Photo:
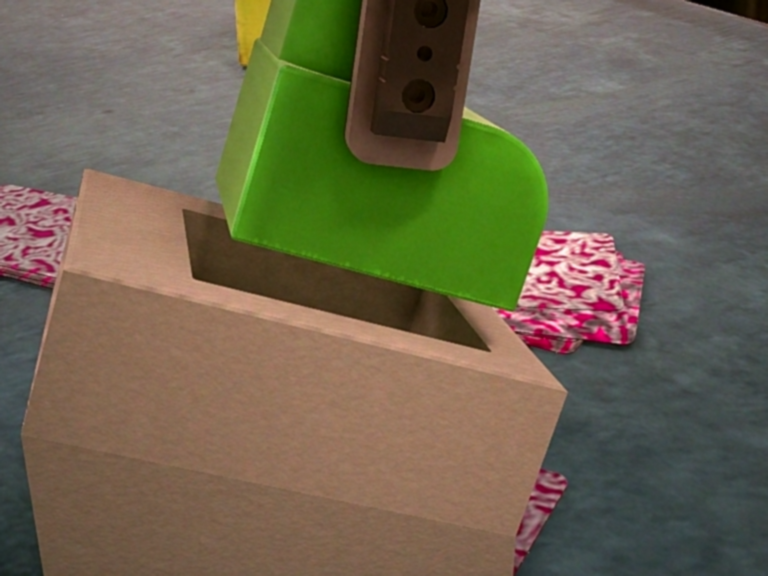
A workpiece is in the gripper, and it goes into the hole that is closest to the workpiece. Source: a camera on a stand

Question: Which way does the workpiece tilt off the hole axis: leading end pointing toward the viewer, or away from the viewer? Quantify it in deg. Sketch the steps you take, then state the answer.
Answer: Leading end at [354, 242]
10 mm back along its center line: [366, 201]
If it were straight, that would be at [366, 201]
The difference has a component of 0.0 px away from the viewer
At about 0.7 px/mm, that's 0.0 / 0.7 = 0.0 mm
Its rear end leans asin(0.0 / 10) = 0° that way
Final answer: 0°

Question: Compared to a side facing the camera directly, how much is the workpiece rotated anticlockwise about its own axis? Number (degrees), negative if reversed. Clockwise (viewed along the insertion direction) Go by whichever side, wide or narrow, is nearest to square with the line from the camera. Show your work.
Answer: Across its leading end, its midline runs from [221, 206] to [479, 275]
Square to the camera, that would run from [223, 200] to [483, 283]
So it's rolled about 13° anticlockwise
Final answer: +13

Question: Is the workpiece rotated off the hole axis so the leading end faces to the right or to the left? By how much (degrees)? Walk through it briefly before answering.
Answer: Leading end at [354, 242]
10 mm back along its center line: [366, 201]
If it were straight, that would be at [366, 201]
The difference has a component of 0.2 px to the right
At about 4.37 px/mm, that's 0.2 / 4.37 = 0.0 mm
Its rear end leans asin(0.0 / 10) = 0° that way
Final answer: 0°
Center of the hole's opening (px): [325, 275]
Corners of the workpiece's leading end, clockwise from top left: [214, 179], [449, 243], [515, 314], [230, 239]
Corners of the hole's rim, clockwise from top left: [181, 208], [428, 272], [493, 353], [192, 279]
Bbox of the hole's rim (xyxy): [181, 208, 493, 353]
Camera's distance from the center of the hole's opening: 29.1 cm
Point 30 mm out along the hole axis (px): [363, 151]
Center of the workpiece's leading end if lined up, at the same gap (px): [337, 237]
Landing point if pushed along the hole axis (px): [342, 279]
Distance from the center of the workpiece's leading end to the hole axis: 4.0 mm
